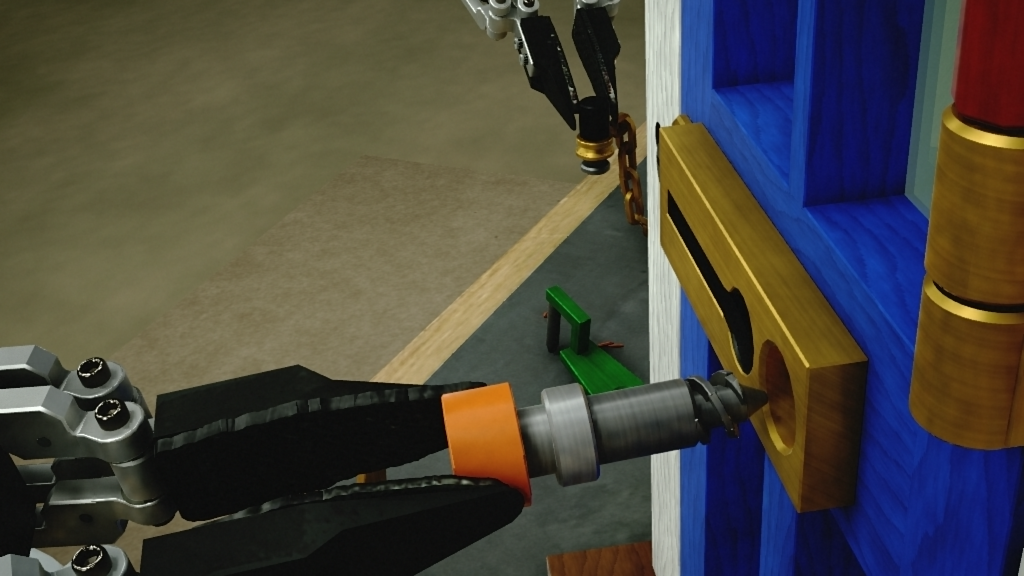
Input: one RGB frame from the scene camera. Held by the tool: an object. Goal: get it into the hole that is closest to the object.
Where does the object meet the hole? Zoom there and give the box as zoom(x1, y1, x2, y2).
zoom(510, 210, 870, 570)
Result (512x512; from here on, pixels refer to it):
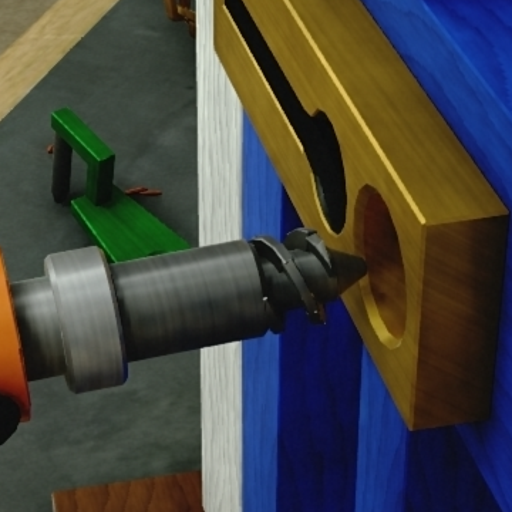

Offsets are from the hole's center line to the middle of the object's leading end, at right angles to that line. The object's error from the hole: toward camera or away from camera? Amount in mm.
Away from camera, 4 mm.

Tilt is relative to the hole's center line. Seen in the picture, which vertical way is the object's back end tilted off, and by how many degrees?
Down, 2.8°
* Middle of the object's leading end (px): (365, 265)
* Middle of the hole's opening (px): (381, 265)
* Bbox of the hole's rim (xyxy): [358, 192, 407, 340]
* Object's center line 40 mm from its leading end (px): (42, 327)
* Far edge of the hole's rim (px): (361, 268)
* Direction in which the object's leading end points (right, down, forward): [0.98, -0.18, 0.05]
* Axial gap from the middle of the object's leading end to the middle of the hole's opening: 1 mm
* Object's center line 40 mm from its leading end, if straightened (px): (40, 311)
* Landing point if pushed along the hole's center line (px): (372, 264)
